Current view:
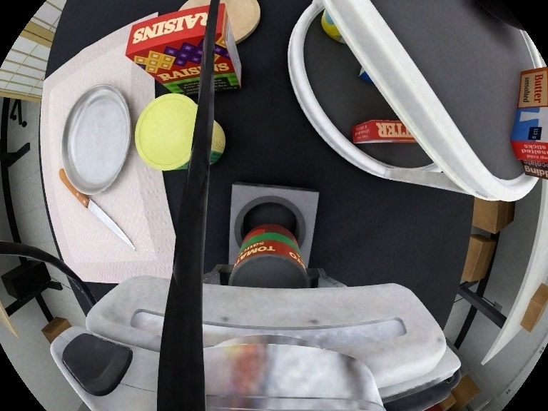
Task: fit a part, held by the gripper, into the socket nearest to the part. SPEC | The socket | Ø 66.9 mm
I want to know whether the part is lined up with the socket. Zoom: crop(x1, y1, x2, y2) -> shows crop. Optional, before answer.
crop(190, 150, 360, 320)
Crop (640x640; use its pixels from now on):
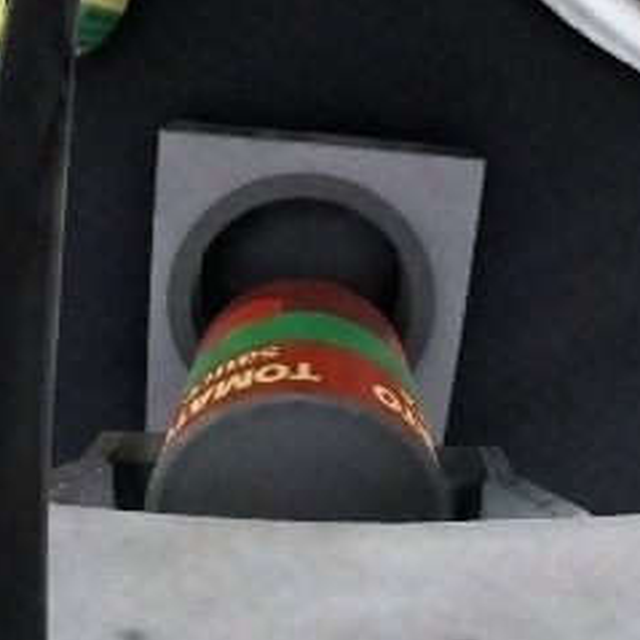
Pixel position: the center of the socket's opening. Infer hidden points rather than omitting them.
(301, 307)
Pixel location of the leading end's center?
(300, 381)
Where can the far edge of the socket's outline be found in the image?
(305, 408)
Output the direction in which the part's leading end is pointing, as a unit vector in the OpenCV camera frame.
[-0.01, -0.19, 0.98]
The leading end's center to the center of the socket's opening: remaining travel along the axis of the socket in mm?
Hard to tell at this size: roughly 0 to 16 mm. A closer look would help.
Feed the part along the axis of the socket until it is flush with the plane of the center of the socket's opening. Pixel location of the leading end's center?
(300, 370)
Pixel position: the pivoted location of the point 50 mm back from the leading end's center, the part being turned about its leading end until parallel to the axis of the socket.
(303, 464)
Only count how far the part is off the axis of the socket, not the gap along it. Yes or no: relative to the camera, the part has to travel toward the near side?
Yes
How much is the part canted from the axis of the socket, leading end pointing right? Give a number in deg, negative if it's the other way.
1
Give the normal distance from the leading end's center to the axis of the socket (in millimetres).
20 mm
